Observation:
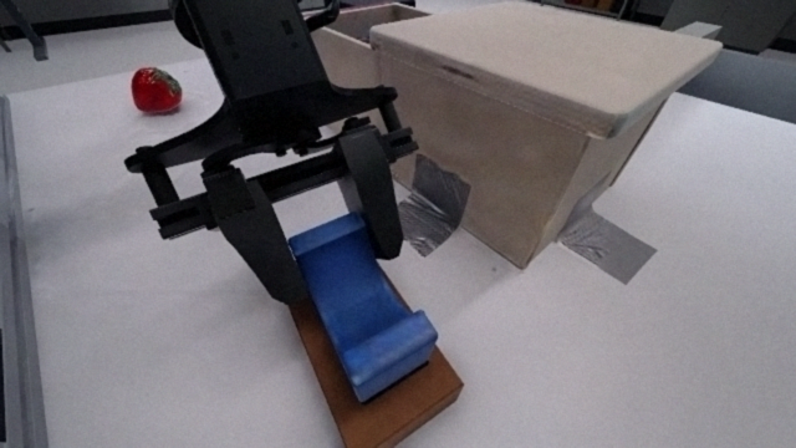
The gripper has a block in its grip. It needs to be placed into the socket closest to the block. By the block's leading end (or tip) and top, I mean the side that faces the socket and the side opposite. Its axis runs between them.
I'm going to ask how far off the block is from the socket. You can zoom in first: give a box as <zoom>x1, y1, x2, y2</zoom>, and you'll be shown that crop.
<zoom>170, 128, 490, 448</zoom>
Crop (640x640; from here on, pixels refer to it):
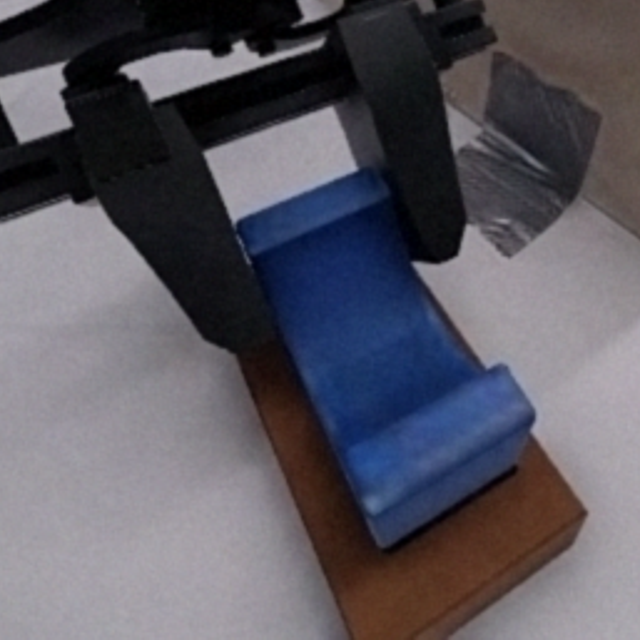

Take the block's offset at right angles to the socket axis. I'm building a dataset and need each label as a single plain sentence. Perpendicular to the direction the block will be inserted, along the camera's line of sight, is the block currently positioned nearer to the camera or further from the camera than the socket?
It is positioned nearer to the camera.

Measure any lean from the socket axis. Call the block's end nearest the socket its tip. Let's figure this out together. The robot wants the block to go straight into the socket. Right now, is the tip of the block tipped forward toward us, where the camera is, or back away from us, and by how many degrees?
Back away from us, 7 degrees.
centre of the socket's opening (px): (385, 387)
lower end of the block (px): (380, 370)
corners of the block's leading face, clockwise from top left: (262, 291), (379, 237), (519, 463), (381, 553)
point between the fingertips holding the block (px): (348, 294)
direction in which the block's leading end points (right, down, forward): [-0.04, 0.61, 0.79]
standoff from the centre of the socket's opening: 11.7 mm
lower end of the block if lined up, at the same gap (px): (382, 360)
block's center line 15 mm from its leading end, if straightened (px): (375, 331)
